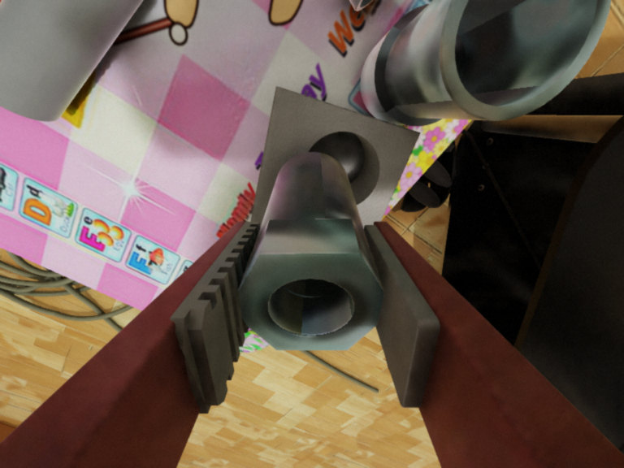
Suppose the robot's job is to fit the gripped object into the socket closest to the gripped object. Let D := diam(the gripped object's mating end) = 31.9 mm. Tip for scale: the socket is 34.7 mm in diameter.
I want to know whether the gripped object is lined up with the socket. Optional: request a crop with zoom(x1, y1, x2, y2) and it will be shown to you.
zoom(170, 80, 470, 380)
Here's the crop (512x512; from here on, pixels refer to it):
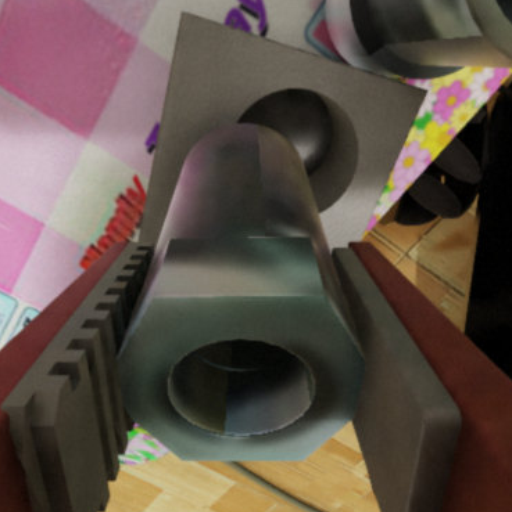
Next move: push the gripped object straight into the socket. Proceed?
Not yet. Swing the gripped object's rear end 8.5 degrees toward the top of the picture, pivoting on its leading end. Move the gripped object 13 mm right and 5 mm toward the top of the picture. Then push it straight in.
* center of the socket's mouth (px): [292, 159]
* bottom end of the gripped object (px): [243, 186]
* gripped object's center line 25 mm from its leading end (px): [243, 236]
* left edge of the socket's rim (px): [226, 159]
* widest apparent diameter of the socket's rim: 135 px
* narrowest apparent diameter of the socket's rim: 128 px
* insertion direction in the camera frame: [0.01, -0.44, 0.90]
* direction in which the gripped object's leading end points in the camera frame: [0.01, -0.57, 0.82]
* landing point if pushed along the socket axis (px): [244, 179]
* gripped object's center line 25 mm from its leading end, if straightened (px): [242, 220]
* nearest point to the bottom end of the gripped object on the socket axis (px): [295, 165]
